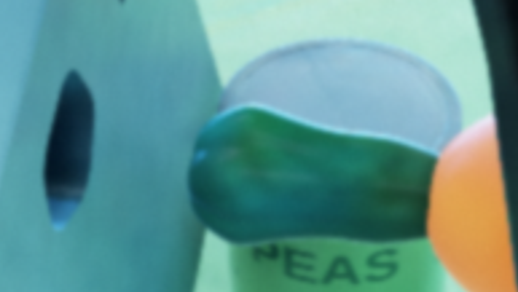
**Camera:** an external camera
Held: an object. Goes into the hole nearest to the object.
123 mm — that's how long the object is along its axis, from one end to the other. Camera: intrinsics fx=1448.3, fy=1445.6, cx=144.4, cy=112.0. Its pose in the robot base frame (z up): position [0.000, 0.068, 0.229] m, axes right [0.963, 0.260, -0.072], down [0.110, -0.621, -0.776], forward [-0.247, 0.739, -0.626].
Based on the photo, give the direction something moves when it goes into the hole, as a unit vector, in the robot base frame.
[-1.00, 0.00, 0.00]
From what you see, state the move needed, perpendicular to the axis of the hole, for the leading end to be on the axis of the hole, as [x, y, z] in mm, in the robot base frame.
[0.0, 0.7, 0.2]
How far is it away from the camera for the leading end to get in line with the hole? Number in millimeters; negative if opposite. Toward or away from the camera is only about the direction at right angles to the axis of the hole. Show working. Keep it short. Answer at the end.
Leading end at (195, 169), hole at (70, 148)
Gap along the axis ≈ 16.9 mm
Pushed straight in, it lands at (69, 153)
Its miss has a component of 0.9 px nearer to the camera
Scale that way ≈ 2.26 px/mm
Offset = 0.9 / 2.26 = 0.4 mm
=> 0.4
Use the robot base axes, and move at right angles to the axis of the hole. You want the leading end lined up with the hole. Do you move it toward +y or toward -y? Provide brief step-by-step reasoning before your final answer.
Move toward the bottom of the picture ≈ -0.7 mm, along [0.00, -0.67, -0.74]
Move further from the camera ≈ 0.4 mm, along [0.00, 0.74, -0.67]
y: -0.7 × -0.67 + 0.4 × 0.74 = 0.8 mm
=> +y
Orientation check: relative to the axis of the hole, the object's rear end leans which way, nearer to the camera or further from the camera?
nearer
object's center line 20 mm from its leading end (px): (352, 185)
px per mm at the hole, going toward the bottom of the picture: 7.7
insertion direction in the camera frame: [-0.96, -0.11, 0.25]
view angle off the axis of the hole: 73 deg
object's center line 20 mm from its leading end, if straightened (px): (353, 188)
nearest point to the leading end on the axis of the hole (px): (197, 163)
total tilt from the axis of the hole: 3 deg
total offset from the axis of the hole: 0.8 mm
